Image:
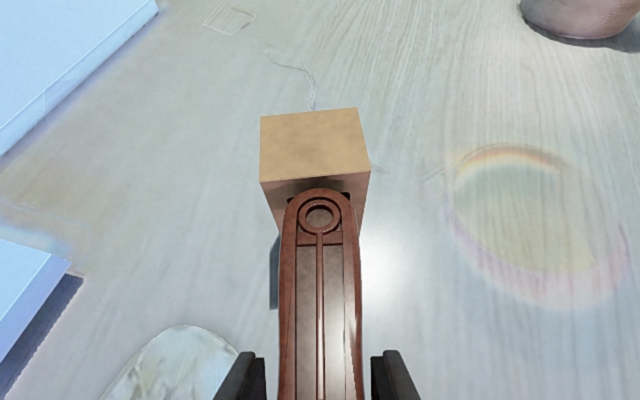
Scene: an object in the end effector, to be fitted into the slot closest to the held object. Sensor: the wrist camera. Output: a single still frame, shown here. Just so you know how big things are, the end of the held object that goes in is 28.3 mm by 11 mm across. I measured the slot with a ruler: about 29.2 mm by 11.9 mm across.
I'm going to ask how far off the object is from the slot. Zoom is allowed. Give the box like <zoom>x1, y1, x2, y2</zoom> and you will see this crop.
<zoom>170, 90, 480, 400</zoom>
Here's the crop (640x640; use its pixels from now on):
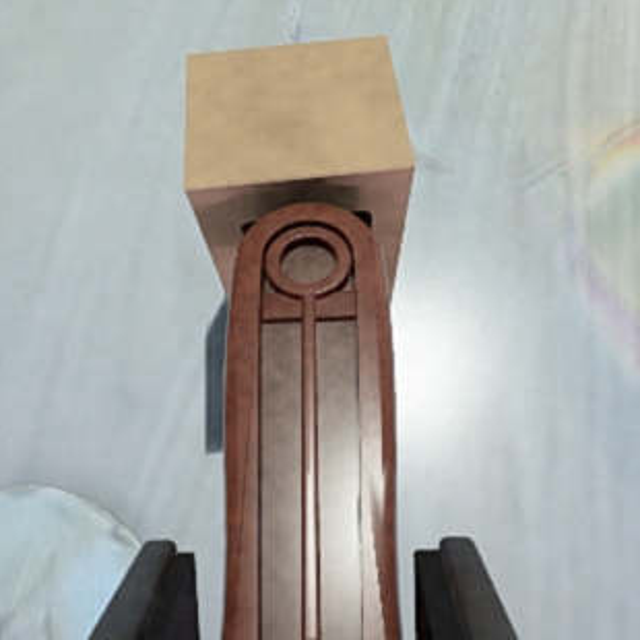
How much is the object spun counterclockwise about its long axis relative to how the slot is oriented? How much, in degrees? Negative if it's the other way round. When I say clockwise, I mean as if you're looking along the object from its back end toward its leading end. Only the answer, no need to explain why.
0
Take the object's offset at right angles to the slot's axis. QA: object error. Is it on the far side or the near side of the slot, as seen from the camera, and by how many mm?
Near side, 13.5 mm
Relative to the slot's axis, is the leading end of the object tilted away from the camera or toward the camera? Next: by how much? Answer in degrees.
away, 8 degrees
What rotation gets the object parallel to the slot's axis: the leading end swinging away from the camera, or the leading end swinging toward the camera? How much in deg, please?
toward, 8 degrees
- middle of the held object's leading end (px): (308, 215)
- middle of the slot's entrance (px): (307, 230)
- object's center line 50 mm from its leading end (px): (310, 469)
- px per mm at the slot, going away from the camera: 2.3
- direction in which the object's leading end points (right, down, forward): [-0.01, -0.78, 0.62]
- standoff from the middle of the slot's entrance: 4.6 mm
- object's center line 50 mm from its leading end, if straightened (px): (336, 477)
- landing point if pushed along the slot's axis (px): (306, 196)
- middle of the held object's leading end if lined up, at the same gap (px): (309, 247)
